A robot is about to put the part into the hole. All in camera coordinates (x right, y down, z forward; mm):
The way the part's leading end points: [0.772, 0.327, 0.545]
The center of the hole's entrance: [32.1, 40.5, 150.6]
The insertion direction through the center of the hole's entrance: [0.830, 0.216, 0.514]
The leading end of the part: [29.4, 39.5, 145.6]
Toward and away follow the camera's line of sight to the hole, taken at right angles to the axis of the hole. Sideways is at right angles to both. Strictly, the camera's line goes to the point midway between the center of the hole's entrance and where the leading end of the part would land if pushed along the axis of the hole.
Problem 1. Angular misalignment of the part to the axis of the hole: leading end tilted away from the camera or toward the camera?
away
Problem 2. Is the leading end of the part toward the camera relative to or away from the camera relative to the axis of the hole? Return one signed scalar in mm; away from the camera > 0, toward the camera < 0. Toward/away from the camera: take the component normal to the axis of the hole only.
-3
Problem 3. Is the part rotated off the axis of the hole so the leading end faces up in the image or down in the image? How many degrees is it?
down, 6.0 deg
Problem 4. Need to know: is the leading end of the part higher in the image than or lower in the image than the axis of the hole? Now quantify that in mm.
lower, 1 mm
